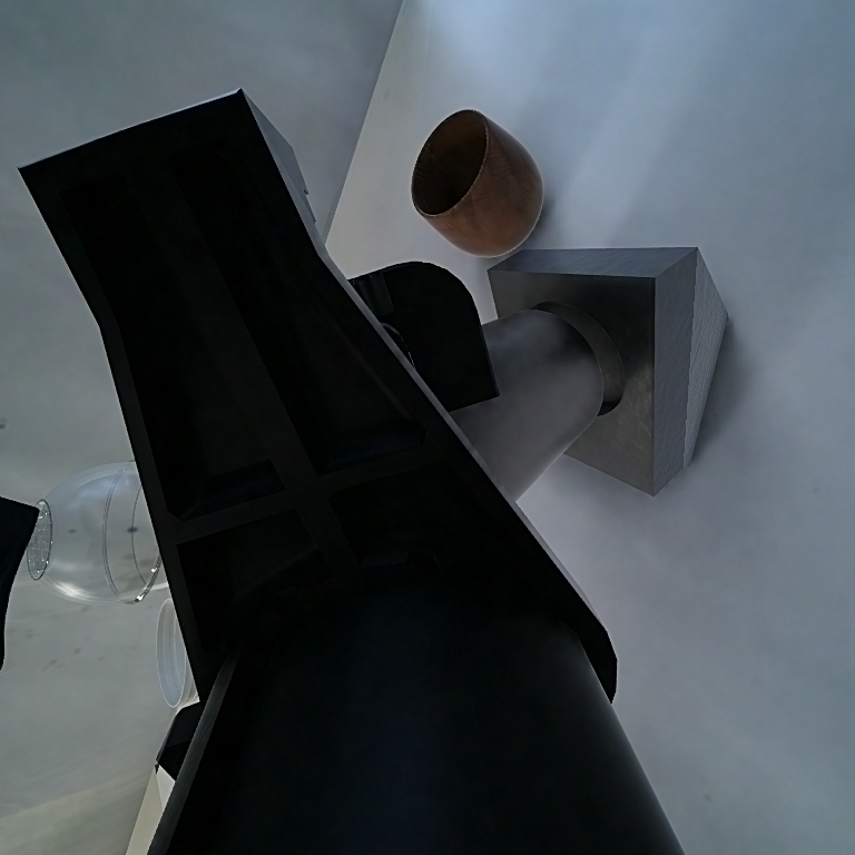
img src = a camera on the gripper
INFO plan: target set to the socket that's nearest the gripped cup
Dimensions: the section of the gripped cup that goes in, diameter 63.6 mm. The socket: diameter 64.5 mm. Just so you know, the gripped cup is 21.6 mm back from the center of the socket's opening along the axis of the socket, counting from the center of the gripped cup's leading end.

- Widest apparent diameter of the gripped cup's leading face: 135 px
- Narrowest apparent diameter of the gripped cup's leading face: 102 px
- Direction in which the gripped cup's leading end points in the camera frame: [0.75, -0.46, 0.47]
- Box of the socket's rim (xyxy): [517, 301, 625, 416]
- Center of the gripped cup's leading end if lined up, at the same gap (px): [535, 384]
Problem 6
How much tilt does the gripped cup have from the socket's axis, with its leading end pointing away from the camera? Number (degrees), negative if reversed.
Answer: 10
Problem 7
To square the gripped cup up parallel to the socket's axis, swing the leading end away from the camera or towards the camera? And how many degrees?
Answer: 10° towards
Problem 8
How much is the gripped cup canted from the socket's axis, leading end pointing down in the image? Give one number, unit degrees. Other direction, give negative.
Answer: 2
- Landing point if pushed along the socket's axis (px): [572, 352]
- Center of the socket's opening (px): [565, 362]
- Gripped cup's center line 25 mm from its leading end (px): [506, 398]
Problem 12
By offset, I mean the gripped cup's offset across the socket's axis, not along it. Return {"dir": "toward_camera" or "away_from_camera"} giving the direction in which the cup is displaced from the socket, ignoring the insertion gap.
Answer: {"dir": "toward_camera"}
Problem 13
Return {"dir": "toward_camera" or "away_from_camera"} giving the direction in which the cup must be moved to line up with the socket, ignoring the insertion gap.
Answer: {"dir": "away_from_camera"}
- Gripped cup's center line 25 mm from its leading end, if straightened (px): [503, 403]
